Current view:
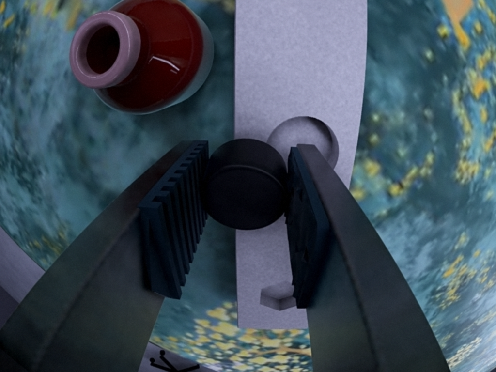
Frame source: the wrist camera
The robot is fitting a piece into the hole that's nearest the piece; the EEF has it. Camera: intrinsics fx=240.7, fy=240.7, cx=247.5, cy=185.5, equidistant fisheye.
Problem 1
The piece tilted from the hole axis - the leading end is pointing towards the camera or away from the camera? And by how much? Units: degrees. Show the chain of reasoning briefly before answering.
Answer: If it were straight, the piece would be seen about 23° from end-on
It's seen about 36° from end-on
Its back end leans 36 - 23 = 13° away from the camera, so its leading end points towards the camera
Answer: 13° towards
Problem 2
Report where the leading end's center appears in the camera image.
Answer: (246, 173)
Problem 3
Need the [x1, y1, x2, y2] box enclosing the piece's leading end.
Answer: [207, 137, 286, 202]
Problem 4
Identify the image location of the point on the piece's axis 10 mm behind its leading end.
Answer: (244, 193)
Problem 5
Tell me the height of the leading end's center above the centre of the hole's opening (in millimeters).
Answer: 7.3
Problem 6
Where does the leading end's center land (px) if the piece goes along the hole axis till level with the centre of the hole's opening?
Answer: (247, 165)
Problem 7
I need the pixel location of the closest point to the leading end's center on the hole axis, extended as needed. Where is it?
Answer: (306, 161)
